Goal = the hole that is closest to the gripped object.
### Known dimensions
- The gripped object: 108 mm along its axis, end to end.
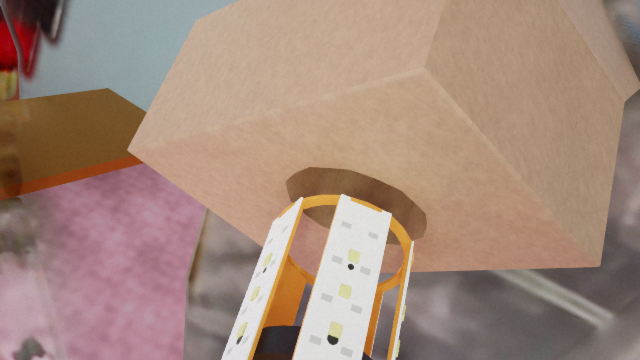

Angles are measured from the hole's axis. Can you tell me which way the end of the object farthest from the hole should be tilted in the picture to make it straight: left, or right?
Left
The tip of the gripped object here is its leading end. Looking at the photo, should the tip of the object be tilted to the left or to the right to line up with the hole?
To the right.
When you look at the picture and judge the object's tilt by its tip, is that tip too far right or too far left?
The tip is too far left.
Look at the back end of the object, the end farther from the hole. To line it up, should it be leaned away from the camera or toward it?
Away
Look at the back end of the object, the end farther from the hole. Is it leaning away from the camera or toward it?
Toward it
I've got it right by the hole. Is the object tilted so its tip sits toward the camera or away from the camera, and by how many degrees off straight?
Tip away from the camera, 18.5°
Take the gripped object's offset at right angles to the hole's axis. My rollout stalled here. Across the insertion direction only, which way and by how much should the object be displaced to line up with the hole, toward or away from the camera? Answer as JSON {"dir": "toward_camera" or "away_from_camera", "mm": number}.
{"dir": "away_from_camera", "mm": 1.7}
